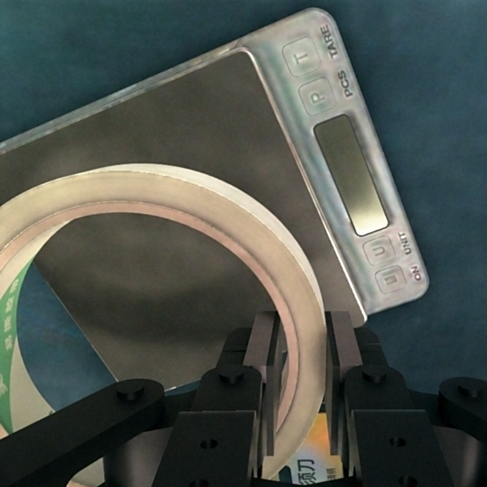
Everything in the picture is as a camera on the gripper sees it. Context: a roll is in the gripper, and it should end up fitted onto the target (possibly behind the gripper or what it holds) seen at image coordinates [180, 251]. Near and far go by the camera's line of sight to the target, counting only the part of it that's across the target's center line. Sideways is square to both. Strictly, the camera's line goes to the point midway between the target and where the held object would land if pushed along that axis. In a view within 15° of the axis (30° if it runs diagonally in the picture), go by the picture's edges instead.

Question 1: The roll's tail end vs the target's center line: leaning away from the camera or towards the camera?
towards
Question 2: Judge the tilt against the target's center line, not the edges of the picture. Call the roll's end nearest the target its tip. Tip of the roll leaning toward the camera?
No
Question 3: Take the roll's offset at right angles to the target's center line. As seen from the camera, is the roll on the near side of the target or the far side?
far
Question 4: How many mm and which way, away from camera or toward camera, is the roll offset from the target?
9 mm away from the camera.
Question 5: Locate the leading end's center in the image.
(154, 332)
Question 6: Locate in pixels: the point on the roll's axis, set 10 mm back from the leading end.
(145, 346)
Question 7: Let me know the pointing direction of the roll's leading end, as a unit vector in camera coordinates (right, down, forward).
[-0.06, -0.23, 0.97]
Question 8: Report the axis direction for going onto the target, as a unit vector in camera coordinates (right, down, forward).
[0.00, -0.43, 0.90]
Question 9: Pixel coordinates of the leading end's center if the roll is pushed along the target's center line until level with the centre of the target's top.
(182, 279)
